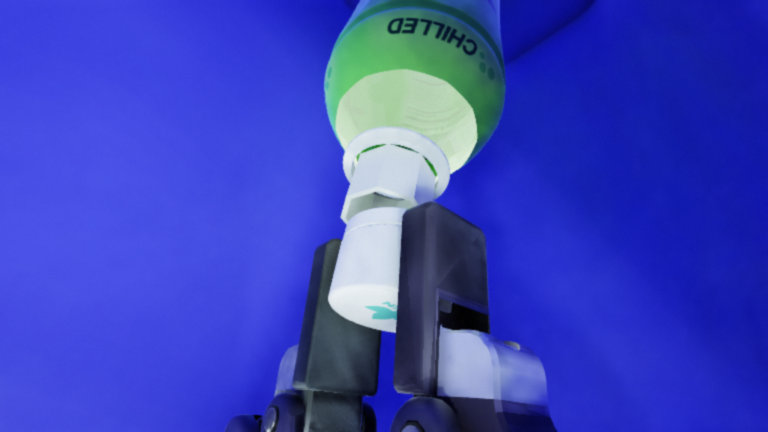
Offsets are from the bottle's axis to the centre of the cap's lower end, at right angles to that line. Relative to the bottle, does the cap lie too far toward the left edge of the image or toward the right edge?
It lies too far toward the right edge.
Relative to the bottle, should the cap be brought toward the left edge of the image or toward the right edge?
It should be brought toward the left edge.
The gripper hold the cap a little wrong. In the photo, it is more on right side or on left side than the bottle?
Right side
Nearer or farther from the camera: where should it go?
nearer
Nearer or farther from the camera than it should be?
farther
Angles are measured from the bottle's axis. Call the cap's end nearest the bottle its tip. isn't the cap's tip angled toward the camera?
yes
